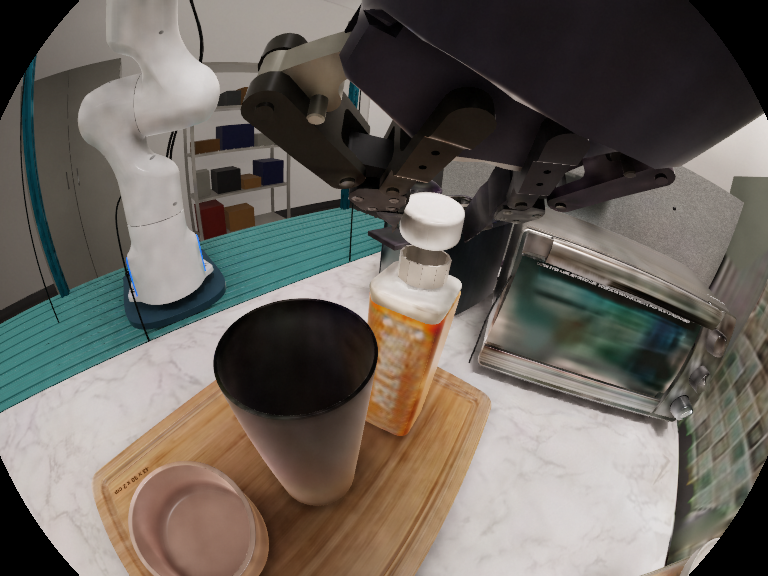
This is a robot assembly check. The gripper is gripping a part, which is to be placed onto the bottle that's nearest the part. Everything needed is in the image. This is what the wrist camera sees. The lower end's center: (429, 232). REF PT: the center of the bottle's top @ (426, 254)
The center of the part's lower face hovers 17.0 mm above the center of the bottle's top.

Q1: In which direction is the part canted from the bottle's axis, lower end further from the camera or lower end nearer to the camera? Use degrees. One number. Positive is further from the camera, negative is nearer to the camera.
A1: 15
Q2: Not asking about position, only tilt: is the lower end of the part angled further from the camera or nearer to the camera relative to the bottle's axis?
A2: Further
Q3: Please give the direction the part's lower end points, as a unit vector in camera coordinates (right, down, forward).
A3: [-0.05, 0.69, 0.72]
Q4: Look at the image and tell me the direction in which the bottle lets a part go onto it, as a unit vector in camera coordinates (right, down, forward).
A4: [-0.10, 0.85, 0.52]
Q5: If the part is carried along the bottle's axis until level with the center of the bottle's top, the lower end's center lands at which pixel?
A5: (425, 254)
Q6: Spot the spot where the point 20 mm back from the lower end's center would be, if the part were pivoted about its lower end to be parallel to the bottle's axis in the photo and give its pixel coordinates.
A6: (434, 204)
